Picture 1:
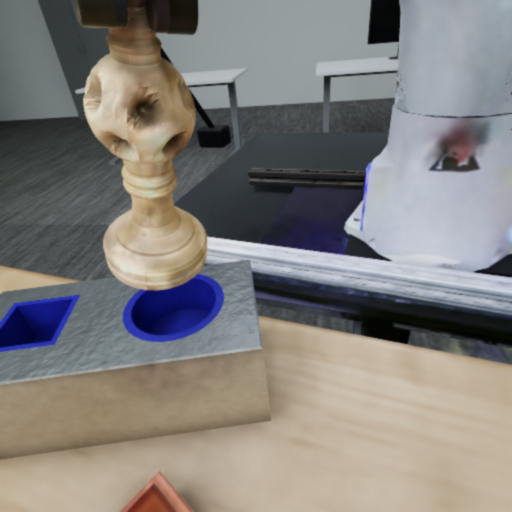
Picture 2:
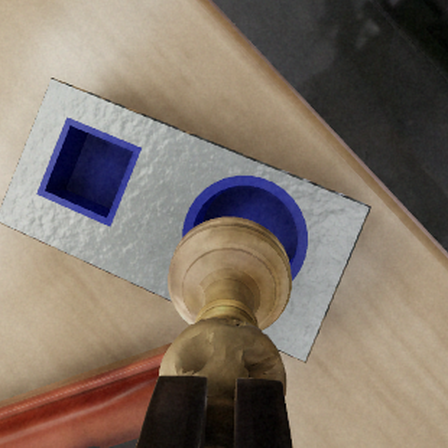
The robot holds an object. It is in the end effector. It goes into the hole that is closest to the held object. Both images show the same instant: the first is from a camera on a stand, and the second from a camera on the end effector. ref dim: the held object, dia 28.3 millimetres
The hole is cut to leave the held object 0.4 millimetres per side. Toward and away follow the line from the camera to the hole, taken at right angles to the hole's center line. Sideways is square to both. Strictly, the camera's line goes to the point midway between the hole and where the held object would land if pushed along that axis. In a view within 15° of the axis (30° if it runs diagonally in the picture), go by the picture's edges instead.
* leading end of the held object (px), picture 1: (158, 254)
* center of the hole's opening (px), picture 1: (174, 303)
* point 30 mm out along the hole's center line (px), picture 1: (151, 228)
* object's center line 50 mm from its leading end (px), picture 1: (140, 73)
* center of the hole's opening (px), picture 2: (244, 238)
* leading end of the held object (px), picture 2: (230, 271)
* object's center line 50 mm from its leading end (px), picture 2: (223, 410)
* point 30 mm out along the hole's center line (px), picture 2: (230, 251)
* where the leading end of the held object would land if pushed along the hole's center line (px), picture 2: (241, 257)
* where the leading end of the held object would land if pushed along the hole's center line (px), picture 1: (176, 313)
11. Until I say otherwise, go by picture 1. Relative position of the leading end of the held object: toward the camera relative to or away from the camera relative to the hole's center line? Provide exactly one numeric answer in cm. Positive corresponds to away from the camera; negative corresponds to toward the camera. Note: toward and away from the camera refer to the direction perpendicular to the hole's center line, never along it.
-0.5
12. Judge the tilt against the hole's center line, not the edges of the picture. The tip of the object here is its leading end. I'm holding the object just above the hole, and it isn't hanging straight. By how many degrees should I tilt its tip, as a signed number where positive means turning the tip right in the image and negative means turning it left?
7.4°
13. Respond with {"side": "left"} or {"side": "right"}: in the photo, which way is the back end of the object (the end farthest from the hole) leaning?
{"side": "right"}
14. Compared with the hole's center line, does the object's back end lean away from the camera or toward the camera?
toward
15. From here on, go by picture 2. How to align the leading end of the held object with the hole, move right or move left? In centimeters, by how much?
right, 0.1 cm
